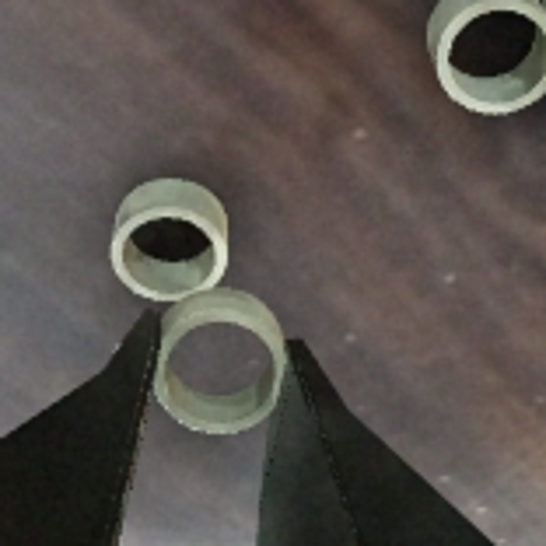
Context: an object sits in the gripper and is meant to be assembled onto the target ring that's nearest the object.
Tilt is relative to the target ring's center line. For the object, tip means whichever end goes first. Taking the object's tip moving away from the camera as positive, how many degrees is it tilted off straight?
18°

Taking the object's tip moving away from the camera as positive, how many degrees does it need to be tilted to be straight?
-18°

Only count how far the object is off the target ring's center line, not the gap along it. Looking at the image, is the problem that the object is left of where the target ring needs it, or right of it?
It's right of it.

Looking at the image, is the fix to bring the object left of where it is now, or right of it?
The fix is to bring it left.
